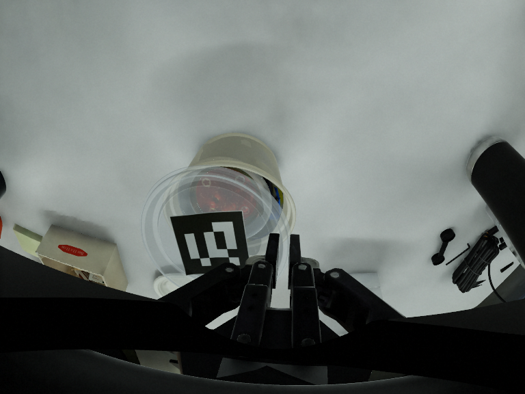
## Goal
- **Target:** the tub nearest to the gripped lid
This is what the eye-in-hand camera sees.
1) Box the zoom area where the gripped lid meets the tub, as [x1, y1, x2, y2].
[60, 60, 340, 340]
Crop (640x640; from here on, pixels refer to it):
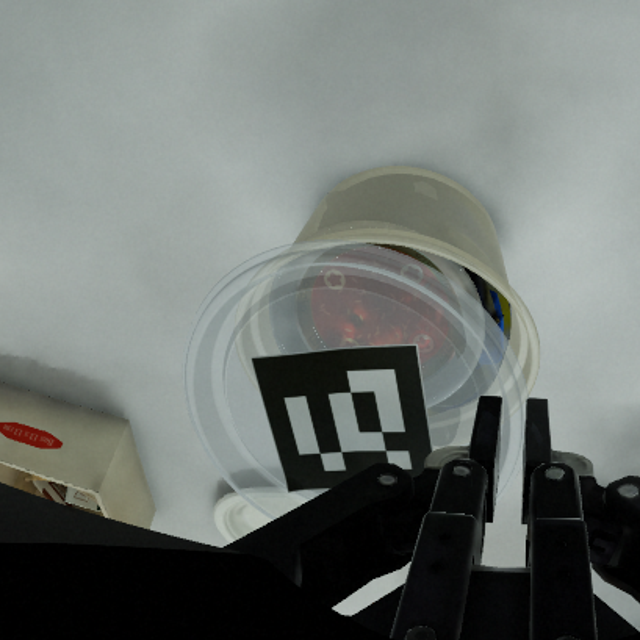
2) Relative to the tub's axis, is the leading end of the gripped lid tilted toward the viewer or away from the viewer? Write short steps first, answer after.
Leading end at (350, 407)
10 mm back along its center line: (343, 423)
If it were straight, that would be at (346, 430)
The difference has a component of 5.4 px toward the viewer
At about 1.8 px/mm, that's 5.4 / 1.8 = 3.0 mm
Its back end leans asin(3.0 / 10) = 17° that way, so its leading end points away from the viewer
So: Away
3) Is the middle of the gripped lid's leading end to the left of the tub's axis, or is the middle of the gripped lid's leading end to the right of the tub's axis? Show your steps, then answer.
Leading end at (350, 407), tub at (383, 364)
Gap along the axis ≈ 23.7 mm
Pushed straight in, it lands at (360, 357)
Its miss has a component of 24.4 px to the left
Scale that way ≈ 2.72 px/mm
Offset = 24.4 / 2.72 = 9.0 mm
So: Left
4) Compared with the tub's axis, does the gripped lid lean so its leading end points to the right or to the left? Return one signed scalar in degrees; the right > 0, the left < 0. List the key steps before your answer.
Leading end at (350, 407)
10 mm back along its center line: (343, 423)
If it were straight, that would be at (346, 430)
The difference has a component of 4.1 px to the left
At about 3.04 px/mm, that's 4.1 / 3.04 = 1.3 mm
Its back end leans asin(1.3 / 10) = 7° that way, so its leading end points to the right
So: 7
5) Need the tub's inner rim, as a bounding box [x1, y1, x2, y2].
[240, 246, 530, 450]
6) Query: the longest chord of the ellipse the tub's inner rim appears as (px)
293 px
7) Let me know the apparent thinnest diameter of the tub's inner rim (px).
202 px
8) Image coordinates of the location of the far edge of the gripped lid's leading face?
(328, 514)
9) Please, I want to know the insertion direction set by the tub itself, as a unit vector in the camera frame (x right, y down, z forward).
[0.03, -0.67, 0.74]
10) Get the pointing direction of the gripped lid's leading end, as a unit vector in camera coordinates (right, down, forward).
[0.09, -0.39, 0.92]
